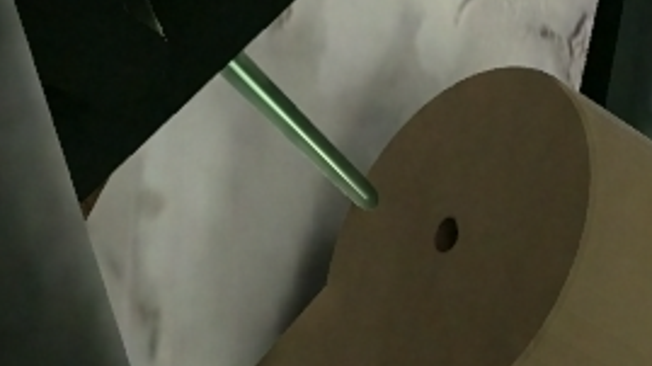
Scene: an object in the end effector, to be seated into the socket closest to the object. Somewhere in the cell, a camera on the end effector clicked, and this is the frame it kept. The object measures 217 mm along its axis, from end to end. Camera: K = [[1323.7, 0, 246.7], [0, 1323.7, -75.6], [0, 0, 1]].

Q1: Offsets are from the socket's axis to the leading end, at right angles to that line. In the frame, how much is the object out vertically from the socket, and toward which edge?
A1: 1.0 mm, toward the bottom edge
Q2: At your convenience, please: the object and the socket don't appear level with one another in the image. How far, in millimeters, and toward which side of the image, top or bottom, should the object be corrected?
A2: Toward the top, 1.0 mm
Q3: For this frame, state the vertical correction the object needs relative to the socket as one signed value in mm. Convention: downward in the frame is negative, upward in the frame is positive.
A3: +1.0 mm
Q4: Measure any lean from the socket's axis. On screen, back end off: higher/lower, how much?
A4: Higher, 12.6°
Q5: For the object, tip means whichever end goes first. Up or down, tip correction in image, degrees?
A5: Up 12.6°
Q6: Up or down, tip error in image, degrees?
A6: Down 12.6°
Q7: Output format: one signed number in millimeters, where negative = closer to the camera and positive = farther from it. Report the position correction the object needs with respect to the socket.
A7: 7.2
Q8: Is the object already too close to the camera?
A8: Yes
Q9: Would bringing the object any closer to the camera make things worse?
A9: Yes
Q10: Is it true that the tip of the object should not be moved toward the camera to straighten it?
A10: Yes
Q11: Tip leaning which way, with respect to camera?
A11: Toward the camera.
